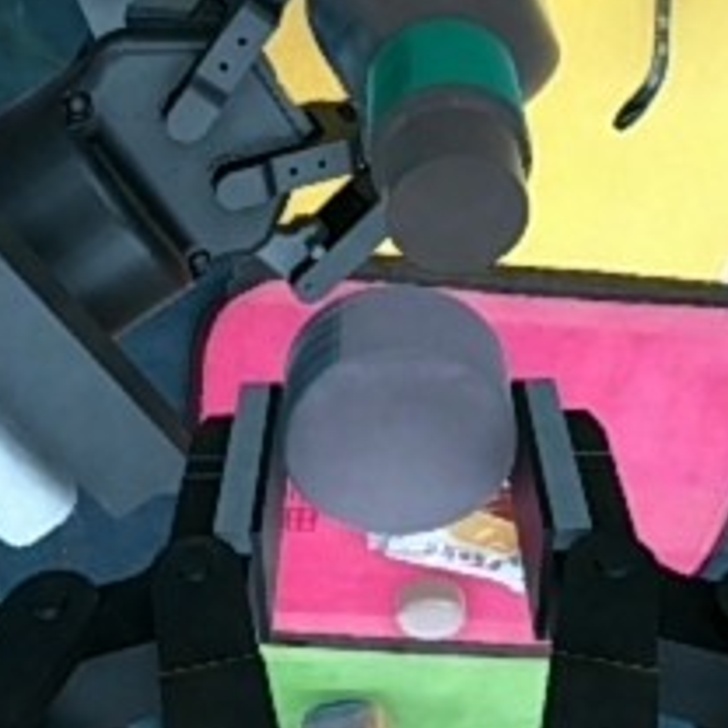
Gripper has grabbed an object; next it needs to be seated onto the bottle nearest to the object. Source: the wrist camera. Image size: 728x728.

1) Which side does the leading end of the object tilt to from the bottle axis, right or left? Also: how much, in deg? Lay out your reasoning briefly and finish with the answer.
Leading end at [395, 376]
20 mm back along its center line: [398, 452]
If it were straight, that would be at [400, 463]
The difference has a component of 0.7 px left
At about 6.19 px/mm, that's 0.7 / 6.19 = 0.1 mm
Its rear end leans asin(0.1 / 20) = 0° that way
Final answer: 0°
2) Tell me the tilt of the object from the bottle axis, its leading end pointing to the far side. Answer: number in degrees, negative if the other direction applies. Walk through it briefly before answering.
If it were straight, the object would be seen about 44° from end-on
It's seen about 37° from end-on
Its rear end leans 44 - 37 = 7° to the near side, so its leading end points to the far side
Final answer: 7
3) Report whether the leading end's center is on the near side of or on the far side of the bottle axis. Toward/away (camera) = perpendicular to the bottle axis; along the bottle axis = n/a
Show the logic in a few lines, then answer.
Leading end at [395, 376], bottle at [456, 216]
Gap along the axis ≈ 54.6 mm
Pushed straight on, it lands at [384, 197]
Its miss has a component of 26.6 px to the near side
Scale that way ≈ 3.76 px/mm
Offset = 26.6 / 3.76 = 7.1 mm
Final answer: Near side
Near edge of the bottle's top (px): [452, 155]
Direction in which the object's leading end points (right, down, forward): [0.01, -0.51, 0.86]
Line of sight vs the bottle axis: 37°
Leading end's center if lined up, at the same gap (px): [482, 397]
